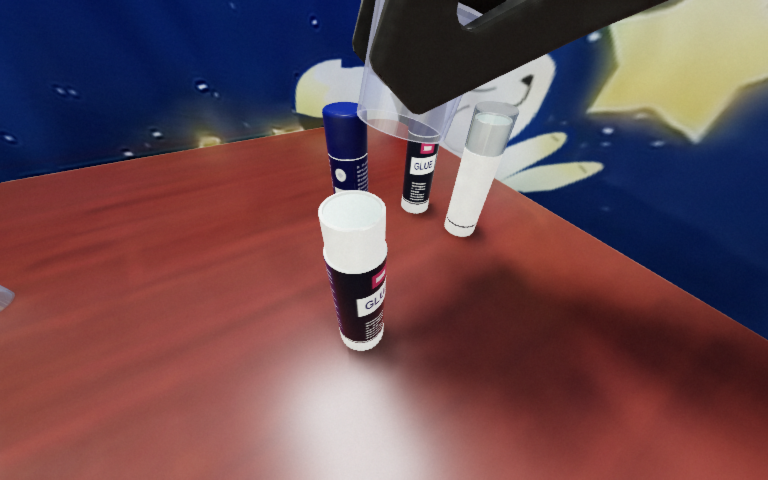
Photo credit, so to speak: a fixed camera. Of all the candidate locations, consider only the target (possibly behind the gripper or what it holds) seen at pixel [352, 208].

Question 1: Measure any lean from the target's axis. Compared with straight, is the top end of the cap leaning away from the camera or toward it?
Away
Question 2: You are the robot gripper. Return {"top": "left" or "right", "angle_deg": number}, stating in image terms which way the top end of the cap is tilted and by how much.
{"top": "right", "angle_deg": 13}
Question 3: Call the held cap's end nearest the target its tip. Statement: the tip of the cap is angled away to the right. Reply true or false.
false
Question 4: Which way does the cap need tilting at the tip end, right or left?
Right
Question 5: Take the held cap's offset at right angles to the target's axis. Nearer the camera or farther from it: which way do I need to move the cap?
Nearer the camera.
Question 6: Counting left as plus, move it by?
14.8 mm
